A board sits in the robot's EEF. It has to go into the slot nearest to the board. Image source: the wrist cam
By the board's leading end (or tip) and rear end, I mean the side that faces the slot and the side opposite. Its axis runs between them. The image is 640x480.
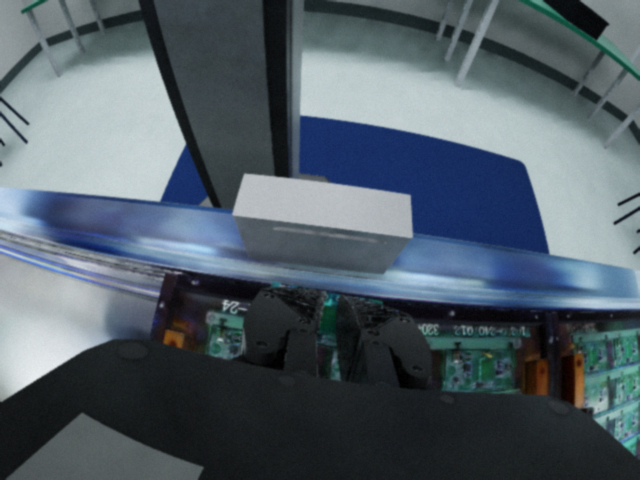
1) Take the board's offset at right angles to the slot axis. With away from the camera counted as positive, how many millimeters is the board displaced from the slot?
15 mm
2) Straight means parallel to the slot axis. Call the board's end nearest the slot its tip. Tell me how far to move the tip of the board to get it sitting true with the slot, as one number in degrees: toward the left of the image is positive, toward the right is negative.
4°
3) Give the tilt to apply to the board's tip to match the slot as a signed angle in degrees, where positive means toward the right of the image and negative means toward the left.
-4°
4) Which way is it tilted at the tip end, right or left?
right
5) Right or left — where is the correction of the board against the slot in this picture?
Left
